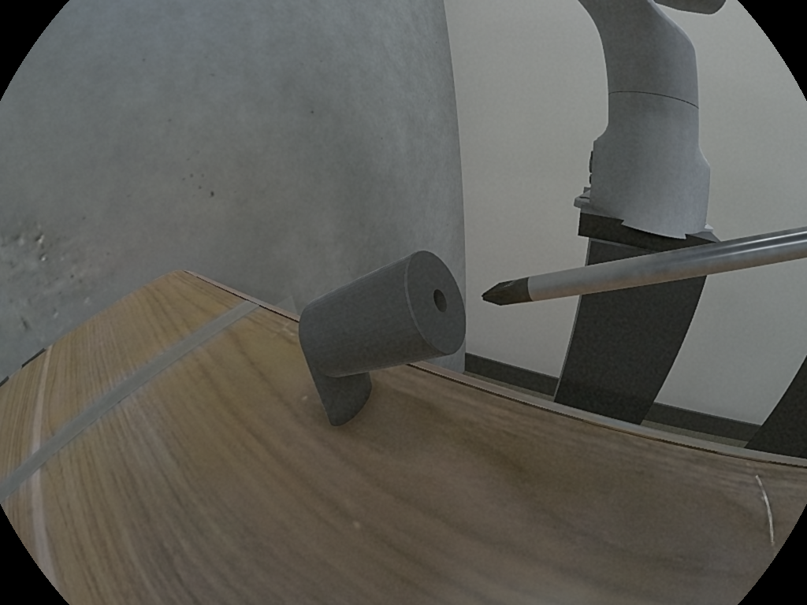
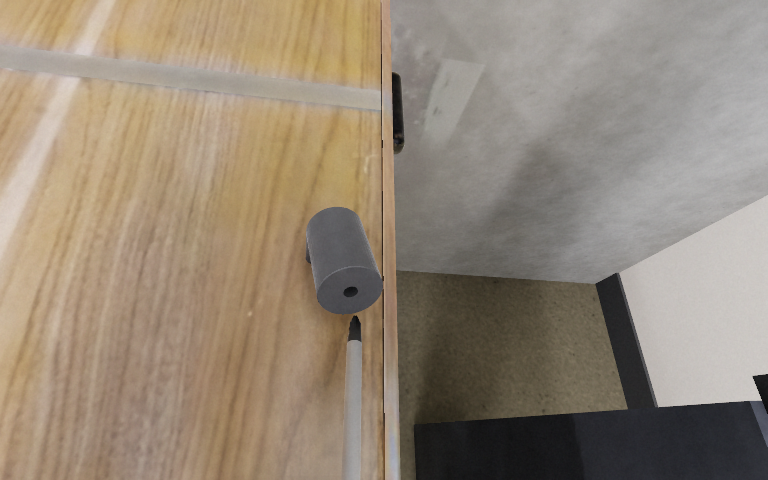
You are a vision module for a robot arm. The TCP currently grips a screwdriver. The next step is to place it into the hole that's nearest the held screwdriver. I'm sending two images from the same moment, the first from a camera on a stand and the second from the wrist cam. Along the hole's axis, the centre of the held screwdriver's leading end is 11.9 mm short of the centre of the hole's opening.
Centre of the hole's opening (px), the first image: (440, 300)
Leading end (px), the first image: (483, 296)
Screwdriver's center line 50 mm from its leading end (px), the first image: (684, 263)
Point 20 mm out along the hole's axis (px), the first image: (507, 278)
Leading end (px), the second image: (355, 316)
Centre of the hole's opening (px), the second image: (350, 291)
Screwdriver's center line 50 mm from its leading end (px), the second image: (351, 436)
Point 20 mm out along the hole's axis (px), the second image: (359, 326)
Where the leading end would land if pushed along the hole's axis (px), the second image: (350, 296)
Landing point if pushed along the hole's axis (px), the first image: (444, 309)

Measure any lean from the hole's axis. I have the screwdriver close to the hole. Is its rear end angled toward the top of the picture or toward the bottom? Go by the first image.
Bottom

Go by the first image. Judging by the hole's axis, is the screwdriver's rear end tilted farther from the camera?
No

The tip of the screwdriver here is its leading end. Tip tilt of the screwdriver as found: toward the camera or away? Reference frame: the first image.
As found, the tip is tilted 10° away from the camera.

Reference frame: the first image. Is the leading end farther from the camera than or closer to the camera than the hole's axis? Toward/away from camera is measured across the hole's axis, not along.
Farther

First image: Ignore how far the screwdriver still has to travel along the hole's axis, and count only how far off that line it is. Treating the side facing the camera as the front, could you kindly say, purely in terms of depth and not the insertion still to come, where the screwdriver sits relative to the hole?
Behind it

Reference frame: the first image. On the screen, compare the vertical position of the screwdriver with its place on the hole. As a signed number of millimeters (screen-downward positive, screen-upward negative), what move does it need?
-2.5 mm

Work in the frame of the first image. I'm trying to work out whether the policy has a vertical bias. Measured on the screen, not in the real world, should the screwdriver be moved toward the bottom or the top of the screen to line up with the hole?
Top
